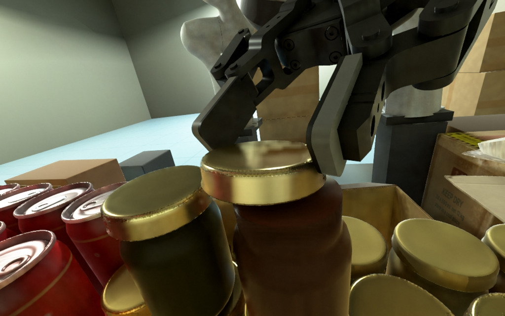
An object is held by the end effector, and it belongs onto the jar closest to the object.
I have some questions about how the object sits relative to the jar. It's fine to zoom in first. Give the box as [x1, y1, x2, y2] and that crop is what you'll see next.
[150, 66, 400, 316]
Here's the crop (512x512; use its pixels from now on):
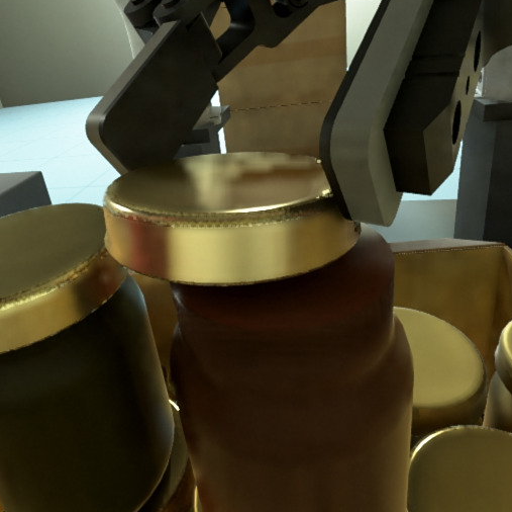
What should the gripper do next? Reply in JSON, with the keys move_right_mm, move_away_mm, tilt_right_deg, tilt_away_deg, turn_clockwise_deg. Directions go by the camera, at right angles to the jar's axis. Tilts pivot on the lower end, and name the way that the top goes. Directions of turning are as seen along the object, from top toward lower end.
{"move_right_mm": 8.4, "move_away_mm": -5.5, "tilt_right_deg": -4, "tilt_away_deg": -6, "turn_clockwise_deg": 0}
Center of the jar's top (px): [275, 253]
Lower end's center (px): [230, 224]
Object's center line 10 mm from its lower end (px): [227, 178]
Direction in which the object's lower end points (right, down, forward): [0.07, 0.96, 0.27]
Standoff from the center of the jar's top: 4.6 mm
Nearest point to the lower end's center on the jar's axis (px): [273, 232]
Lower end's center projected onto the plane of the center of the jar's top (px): [233, 243]
